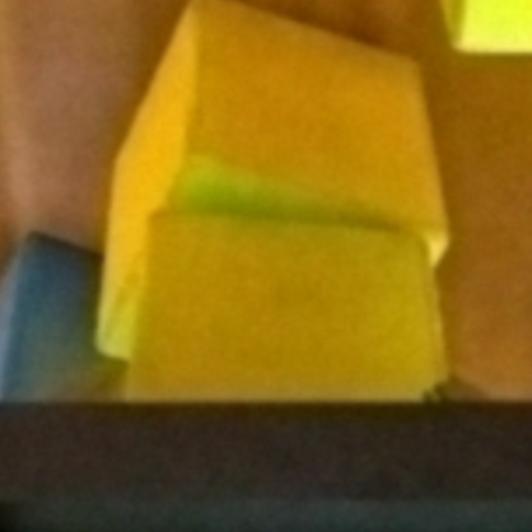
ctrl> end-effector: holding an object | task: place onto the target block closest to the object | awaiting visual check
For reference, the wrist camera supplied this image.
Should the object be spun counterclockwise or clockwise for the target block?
Clockwise

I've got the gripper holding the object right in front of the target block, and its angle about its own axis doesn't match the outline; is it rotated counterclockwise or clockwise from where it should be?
It's rotated 15° counterclockwise from where it should be.

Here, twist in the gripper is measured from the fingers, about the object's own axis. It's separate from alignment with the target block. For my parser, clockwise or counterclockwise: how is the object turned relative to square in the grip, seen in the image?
clockwise

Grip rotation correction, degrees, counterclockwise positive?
+8°

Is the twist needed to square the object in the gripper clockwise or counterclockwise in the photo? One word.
counterclockwise

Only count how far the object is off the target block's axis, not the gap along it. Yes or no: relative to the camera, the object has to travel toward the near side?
Yes

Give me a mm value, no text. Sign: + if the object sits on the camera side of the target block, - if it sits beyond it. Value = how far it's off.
-2.6
